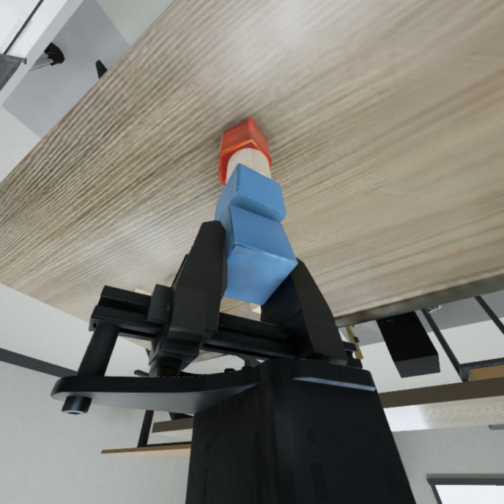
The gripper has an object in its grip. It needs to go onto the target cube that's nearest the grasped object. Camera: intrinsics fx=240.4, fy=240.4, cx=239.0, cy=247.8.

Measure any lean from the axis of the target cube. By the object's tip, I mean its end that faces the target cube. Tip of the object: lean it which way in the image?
Right
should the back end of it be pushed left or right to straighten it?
left
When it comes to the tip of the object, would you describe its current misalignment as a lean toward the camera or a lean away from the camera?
Away
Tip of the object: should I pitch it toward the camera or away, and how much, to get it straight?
Toward, 5°
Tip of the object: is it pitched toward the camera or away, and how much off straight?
Away, 5°
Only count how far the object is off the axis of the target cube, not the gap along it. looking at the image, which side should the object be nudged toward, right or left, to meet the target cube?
right
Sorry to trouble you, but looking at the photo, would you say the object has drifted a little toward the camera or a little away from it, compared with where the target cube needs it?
away
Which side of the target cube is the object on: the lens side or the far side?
the far side
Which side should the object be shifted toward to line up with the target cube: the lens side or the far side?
the lens side
